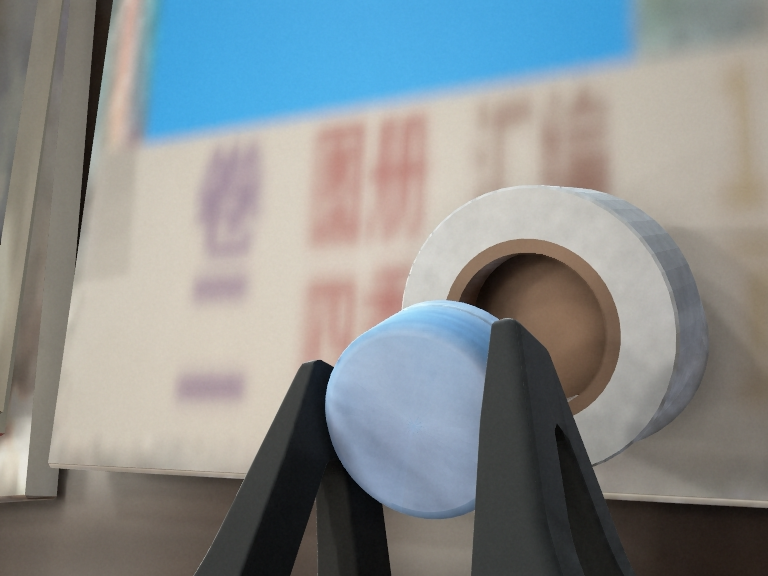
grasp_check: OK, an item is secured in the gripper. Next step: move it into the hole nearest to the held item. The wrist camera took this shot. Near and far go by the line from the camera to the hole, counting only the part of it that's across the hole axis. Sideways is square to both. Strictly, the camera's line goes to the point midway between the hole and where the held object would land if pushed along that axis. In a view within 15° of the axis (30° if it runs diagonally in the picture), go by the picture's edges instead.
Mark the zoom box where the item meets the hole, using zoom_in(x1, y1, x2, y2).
zoom_in(300, 170, 680, 550)
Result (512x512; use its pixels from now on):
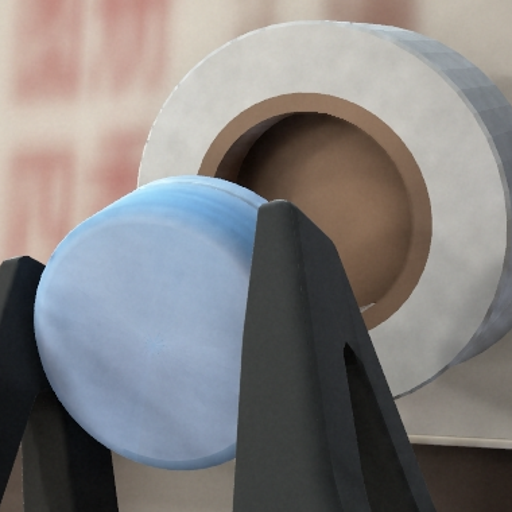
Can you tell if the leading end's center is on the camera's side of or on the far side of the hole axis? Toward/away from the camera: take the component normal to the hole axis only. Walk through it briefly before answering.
Leading end at (201, 298), hole at (305, 218)
Gap along the axis ≈ 34.1 mm
Pushed straight in, it lands at (302, 252)
Its miss has a component of 15.7 px away from the camera
Scale that way ≈ 6.31 px/mm
Offset = 15.7 / 6.31 = 2.5 mm
Final answer: far side
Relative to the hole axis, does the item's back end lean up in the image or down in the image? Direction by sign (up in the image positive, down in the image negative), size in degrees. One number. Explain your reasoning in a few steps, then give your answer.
Leading end at (201, 298)
10 mm back along its center line: (172, 326)
If it were straight, that would be at (162, 315)
The difference has a component of 13.3 px down in the image
At about 9.0 px/mm, that's 13.3 / 9.0 = 1.5 mm
Its back end leans asin(1.5 / 10) = 9° that way, so its leading end points up in the image
Final answer: -9
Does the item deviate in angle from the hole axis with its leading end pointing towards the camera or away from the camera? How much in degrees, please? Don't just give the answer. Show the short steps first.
Leading end at (201, 298)
10 mm back along its center line: (172, 326)
If it were straight, that would be at (162, 315)
The difference has a component of 3.7 px towards the camera
At about 7.63 px/mm, that's 3.7 / 7.63 = 0.5 mm
Its back end leans asin(0.5 / 10) = 3° that way, so its leading end points away from the camera
Final answer: 3° away
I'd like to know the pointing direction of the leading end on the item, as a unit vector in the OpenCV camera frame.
[0.41, -0.20, 0.89]
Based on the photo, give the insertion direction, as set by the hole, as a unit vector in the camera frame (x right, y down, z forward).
[0.51, -0.09, 0.86]
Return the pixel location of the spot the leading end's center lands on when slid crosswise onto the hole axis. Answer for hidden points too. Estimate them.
(204, 256)
